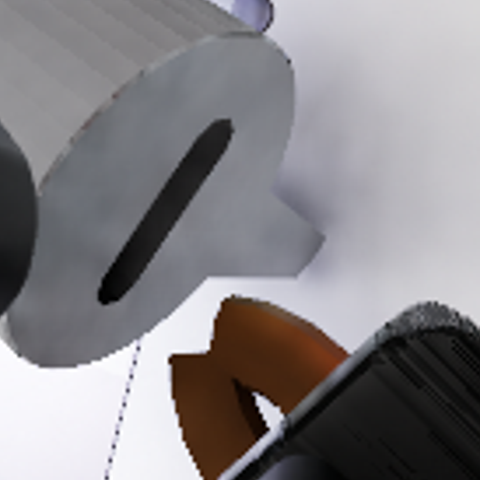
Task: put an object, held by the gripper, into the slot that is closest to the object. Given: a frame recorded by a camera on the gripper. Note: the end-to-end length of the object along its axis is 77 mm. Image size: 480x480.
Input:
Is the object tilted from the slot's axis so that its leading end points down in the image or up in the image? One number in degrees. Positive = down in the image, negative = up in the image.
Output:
-11
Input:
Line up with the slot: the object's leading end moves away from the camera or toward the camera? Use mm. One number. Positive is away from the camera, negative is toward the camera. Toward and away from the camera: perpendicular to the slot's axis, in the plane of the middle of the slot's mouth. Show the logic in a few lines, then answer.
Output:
Leading end at [201, 325], slot at [164, 213]
Gap along the axis ≈ 12.4 mm
Pushed straight in, it lands at [152, 283]
Its miss has a component of 35.0 px away from the camera
Scale that way ≈ 2.57 px/mm
Offset = 35.0 / 2.57 = 13.6 mm
Final answer: -13.6
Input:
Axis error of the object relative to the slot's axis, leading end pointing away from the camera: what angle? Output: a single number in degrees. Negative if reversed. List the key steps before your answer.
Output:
Leading end at [201, 325]
10 mm back along its center line: [235, 369]
If it were straight, that would be at [244, 361]
The difference has a component of 0.8 px toward the camera
At about 1.75 px/mm, that's 0.8 / 1.75 = 0.5 mm
Its tail end leans asin(0.5 / 10) = 3° that way, so its leading end points away from the camera
Final answer: +3
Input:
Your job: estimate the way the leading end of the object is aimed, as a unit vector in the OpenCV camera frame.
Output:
[-0.61, -0.72, 0.33]
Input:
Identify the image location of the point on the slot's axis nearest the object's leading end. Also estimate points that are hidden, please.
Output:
[218, 257]
